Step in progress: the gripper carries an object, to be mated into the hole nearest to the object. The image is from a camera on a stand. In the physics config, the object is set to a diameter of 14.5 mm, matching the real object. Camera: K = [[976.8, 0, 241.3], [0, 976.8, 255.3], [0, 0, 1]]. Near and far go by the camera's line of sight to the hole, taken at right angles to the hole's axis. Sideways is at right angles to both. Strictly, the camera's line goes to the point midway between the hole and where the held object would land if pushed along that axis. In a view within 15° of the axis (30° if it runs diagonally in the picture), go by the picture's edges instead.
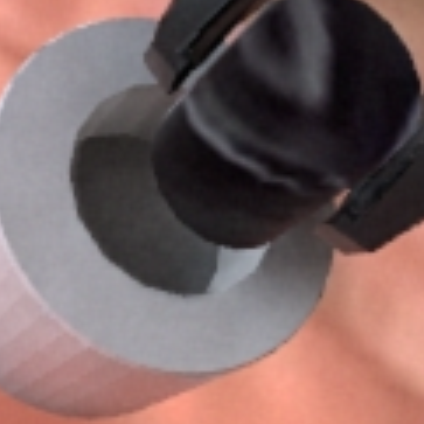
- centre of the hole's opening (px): [178, 186]
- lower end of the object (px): [228, 171]
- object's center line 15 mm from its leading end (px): [322, 90]
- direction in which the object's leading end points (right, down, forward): [-0.48, 0.34, 0.81]
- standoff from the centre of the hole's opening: 6 mm
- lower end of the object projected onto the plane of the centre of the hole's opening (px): [201, 192]
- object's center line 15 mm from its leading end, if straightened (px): [319, 99]
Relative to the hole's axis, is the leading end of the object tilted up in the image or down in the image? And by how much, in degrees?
1° down
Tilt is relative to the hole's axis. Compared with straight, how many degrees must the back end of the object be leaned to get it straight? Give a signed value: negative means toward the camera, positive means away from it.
-3°
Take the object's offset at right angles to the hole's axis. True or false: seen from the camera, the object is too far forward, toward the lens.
False
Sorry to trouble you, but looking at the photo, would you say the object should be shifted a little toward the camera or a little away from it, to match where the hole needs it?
toward
